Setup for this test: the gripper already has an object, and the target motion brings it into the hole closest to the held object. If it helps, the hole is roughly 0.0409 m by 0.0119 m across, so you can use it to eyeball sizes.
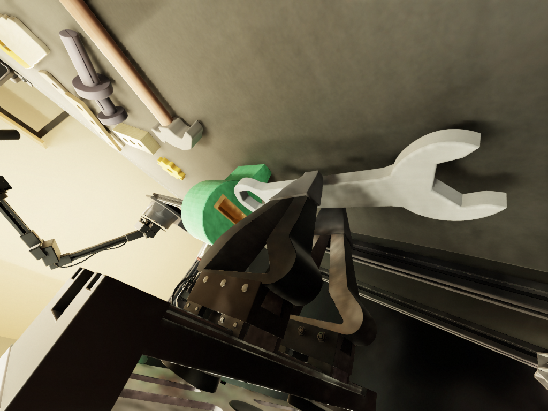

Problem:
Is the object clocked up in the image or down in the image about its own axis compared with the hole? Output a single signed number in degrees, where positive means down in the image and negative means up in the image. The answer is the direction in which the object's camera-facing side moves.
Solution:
-5
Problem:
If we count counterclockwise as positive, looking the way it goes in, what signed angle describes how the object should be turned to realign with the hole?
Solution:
5°
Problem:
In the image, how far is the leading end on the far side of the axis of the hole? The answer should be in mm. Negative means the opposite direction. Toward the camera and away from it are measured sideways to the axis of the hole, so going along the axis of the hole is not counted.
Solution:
-4
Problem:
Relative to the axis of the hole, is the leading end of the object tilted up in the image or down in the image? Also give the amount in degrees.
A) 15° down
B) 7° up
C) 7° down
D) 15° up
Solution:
C
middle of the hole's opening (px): x=236, y=216
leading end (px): x=242, y=198
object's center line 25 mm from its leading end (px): x=260, y=197
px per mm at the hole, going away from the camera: 0.9
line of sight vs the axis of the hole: 33°
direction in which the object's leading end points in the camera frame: [-0.69, 0.02, 0.73]
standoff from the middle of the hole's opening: 11 mm
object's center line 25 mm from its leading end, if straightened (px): x=259, y=200
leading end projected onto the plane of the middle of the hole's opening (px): x=235, y=198
